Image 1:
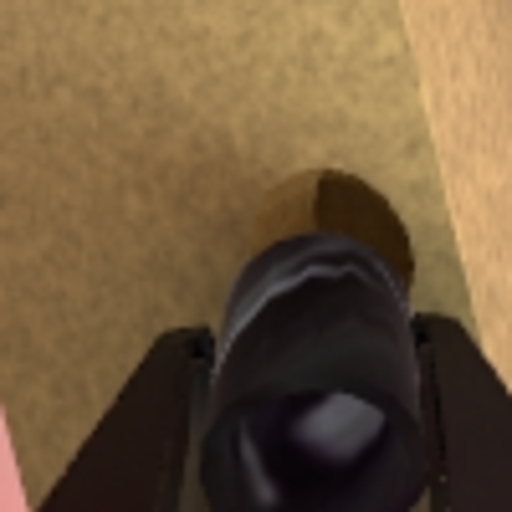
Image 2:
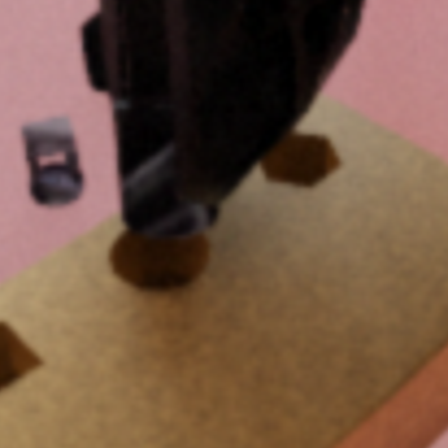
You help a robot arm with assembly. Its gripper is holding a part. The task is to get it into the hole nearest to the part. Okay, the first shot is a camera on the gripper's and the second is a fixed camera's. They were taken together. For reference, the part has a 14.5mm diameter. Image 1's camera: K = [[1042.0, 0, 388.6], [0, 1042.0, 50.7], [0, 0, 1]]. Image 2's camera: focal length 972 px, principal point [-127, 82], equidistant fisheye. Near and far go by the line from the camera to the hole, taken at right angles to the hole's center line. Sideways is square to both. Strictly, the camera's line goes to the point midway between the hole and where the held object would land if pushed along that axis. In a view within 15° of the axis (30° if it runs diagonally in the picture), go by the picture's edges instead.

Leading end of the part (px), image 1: [318, 294]
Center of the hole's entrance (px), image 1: [329, 257]
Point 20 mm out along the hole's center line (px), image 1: [195, 351]
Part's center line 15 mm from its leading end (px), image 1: [315, 416]
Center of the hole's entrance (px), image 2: [159, 253]
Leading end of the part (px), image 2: [172, 234]
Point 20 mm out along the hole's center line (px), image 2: [151, 149]
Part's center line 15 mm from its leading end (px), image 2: [165, 134]
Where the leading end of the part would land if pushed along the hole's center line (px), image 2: [172, 246]
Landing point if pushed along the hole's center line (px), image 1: [332, 283]
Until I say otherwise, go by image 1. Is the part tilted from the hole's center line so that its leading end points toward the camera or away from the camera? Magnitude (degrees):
13.5° away
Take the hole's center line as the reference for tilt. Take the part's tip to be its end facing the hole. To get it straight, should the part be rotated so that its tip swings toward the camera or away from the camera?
Toward the camera
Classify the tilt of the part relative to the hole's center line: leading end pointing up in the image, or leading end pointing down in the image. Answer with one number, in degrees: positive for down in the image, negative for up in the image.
-25.2
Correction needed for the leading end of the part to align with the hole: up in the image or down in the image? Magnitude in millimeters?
2.0 mm up
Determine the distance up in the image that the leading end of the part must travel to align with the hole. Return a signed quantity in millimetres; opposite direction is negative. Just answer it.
2.0
